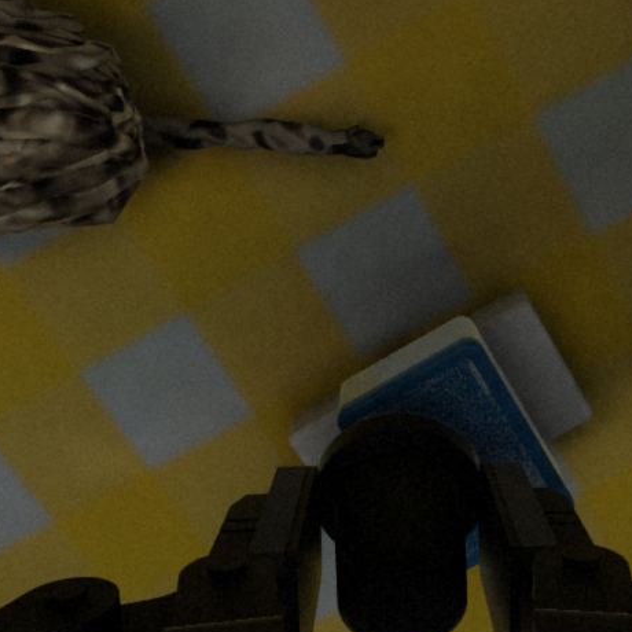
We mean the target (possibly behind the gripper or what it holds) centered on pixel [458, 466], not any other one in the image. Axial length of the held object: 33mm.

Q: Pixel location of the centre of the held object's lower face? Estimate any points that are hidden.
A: (399, 479)

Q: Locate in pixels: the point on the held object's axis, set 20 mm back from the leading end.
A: (401, 552)

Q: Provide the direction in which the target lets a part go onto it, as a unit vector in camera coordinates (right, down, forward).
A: [-0.04, -0.34, 0.94]

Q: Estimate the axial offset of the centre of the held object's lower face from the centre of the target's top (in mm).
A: 4.5

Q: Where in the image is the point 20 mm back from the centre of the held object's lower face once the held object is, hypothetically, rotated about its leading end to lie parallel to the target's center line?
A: (402, 535)

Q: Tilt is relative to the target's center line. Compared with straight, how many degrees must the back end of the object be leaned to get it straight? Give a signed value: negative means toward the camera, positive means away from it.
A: -10°

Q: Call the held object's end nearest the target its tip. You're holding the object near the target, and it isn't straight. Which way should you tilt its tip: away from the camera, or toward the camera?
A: away
